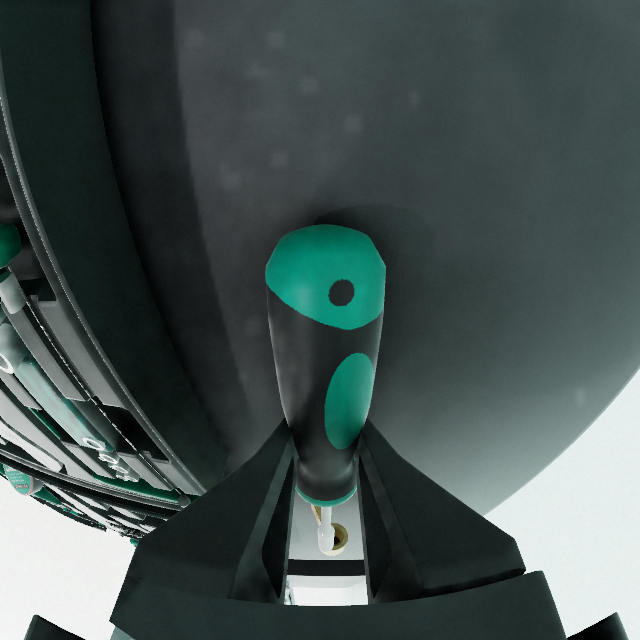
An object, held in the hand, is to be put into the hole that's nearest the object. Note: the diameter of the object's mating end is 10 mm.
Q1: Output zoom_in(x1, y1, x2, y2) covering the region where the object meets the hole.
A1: zoom_in(290, 500, 390, 600)
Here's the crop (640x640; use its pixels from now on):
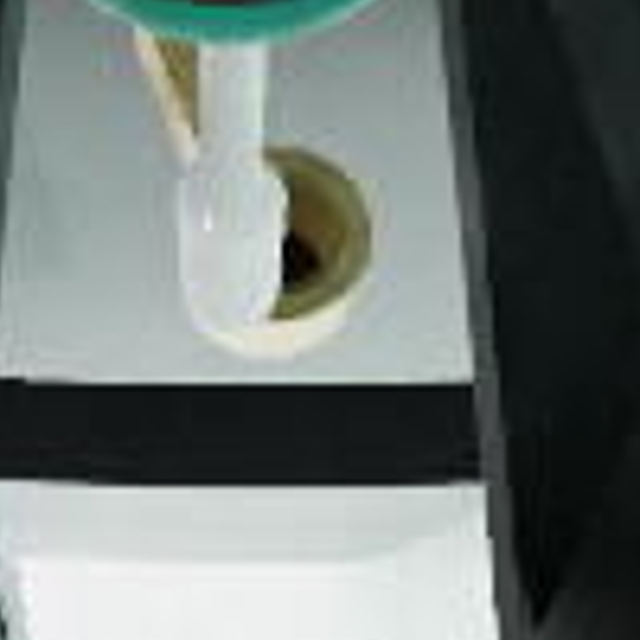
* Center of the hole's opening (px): x=275, y=233
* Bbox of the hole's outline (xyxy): [217, 180, 332, 286]
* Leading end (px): x=230, y=289

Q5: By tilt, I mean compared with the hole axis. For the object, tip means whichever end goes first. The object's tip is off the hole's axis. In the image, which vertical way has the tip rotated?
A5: Down

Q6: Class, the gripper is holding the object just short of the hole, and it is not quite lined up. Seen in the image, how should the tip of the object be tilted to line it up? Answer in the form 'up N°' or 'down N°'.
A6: up 7°
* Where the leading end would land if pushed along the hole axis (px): x=230, y=294
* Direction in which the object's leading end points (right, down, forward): [0.01, 0.82, 0.57]
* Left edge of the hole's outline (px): x=216, y=234
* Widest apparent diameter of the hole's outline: 115 px
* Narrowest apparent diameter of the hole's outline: 105 px
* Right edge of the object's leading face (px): x=278, y=288
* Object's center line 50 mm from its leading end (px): x=232, y=136
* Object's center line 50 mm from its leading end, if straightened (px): x=232, y=202

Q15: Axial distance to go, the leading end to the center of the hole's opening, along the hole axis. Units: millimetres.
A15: Hard to tell when looking along the axis: roughly 0 to 23 mm. A look from the side would help.

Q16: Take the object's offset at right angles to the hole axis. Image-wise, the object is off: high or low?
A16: Low

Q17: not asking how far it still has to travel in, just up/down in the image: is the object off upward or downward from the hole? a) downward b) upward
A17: a
